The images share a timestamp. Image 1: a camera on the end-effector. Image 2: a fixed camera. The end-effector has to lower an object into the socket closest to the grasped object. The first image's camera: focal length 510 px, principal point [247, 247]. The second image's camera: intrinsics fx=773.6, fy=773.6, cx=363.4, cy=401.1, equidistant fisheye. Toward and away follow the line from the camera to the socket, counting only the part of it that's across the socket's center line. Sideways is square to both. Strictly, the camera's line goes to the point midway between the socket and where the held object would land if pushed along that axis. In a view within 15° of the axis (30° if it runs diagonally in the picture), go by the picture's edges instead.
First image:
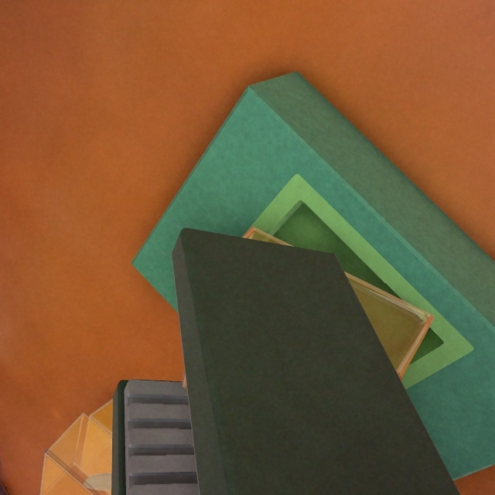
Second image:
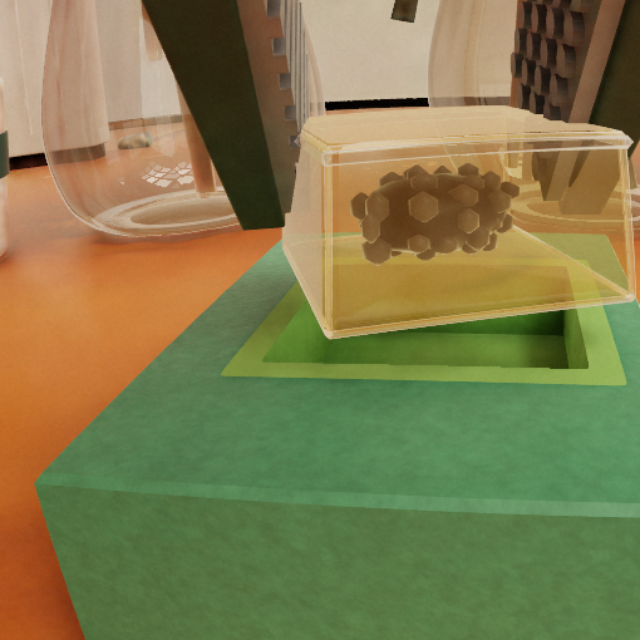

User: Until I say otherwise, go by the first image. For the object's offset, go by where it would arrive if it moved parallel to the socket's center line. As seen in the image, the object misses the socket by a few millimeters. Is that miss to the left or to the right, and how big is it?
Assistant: To the right, 2 mm
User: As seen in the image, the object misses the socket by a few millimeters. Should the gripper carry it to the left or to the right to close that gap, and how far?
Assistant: To the left, 2 mm
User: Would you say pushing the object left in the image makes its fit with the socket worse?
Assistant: No
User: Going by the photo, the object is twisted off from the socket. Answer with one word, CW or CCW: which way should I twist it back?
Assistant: CW
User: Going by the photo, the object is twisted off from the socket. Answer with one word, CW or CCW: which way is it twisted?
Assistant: CCW
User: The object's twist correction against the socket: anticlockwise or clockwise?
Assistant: The twist correction is clockwise.
